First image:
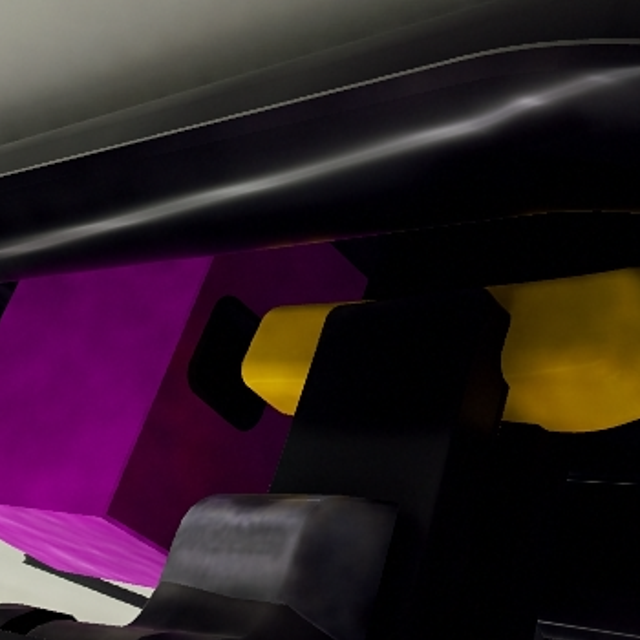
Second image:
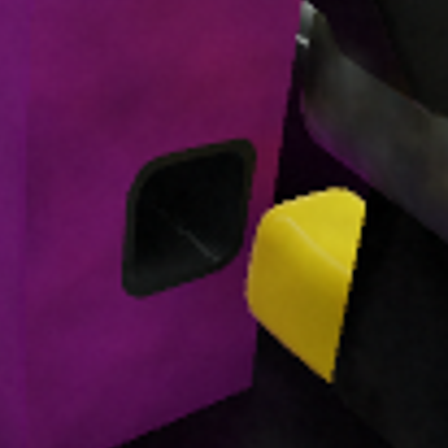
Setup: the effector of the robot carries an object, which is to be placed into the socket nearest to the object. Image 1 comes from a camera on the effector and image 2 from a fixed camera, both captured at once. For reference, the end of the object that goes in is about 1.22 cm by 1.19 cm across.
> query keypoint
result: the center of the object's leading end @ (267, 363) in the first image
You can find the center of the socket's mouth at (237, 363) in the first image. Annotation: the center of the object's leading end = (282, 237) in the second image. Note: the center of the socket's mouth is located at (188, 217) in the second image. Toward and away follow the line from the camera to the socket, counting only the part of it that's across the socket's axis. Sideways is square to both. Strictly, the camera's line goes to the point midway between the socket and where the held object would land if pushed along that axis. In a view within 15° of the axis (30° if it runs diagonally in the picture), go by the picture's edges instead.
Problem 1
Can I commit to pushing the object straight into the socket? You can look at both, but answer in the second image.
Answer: No. Shift the object 4 mm down in the image and 1 mm towards the camera. Then slide it straight in.

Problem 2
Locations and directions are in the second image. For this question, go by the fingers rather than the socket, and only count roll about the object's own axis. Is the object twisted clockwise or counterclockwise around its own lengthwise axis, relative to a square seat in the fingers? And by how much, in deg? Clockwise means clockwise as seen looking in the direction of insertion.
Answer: Clockwise, 2°
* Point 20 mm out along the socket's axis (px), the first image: (350, 360)
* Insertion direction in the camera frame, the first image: [-0.70, 0.06, 0.71]
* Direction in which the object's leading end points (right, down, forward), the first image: [-0.70, 0.06, 0.71]
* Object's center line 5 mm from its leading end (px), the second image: (317, 263)
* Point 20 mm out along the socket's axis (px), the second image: (320, 325)
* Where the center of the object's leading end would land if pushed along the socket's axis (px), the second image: (220, 188)
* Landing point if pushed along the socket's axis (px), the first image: (214, 364)
